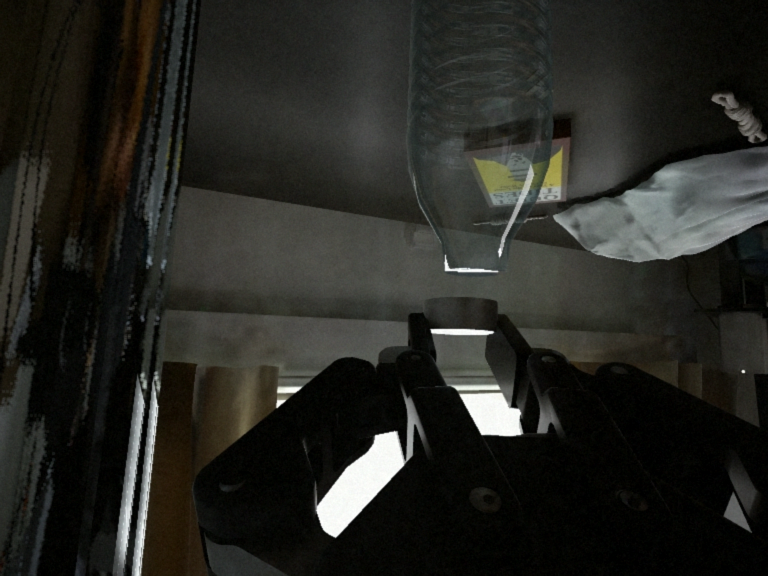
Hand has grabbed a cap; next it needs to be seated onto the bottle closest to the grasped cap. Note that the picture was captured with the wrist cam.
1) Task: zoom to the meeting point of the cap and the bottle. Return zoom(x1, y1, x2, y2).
zoom(340, 220, 520, 400)
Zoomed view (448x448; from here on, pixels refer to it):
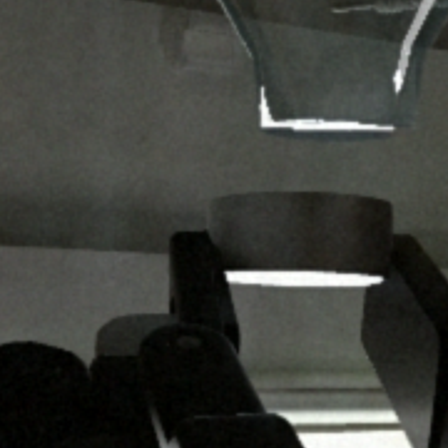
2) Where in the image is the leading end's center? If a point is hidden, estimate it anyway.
(298, 205)
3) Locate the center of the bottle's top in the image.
(336, 129)
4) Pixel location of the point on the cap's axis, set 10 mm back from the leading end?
(298, 266)
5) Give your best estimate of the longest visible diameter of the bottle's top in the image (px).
156 px
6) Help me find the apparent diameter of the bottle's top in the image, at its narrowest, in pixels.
26 px
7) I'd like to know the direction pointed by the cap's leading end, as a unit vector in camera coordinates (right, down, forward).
[0.04, -0.98, 0.18]
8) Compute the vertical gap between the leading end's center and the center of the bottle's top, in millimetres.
13.0 mm
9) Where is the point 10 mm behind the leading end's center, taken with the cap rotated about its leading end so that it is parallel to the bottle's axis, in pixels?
(297, 267)
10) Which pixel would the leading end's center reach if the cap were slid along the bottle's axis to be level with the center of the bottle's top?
(299, 127)
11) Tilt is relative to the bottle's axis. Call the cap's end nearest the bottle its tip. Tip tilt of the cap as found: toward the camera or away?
As found, the tip is tilted 3° away from the camera.
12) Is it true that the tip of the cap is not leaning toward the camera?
Yes
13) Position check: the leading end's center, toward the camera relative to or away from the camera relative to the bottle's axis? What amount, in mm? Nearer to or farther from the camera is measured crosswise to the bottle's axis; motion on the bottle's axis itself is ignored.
Hard to tell from this view: somewhere between 6.0 mm toward and 5.0 mm away. I'd look again from closer, or from another side.
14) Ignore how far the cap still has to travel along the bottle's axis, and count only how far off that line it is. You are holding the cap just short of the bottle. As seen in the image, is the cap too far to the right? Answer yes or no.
No
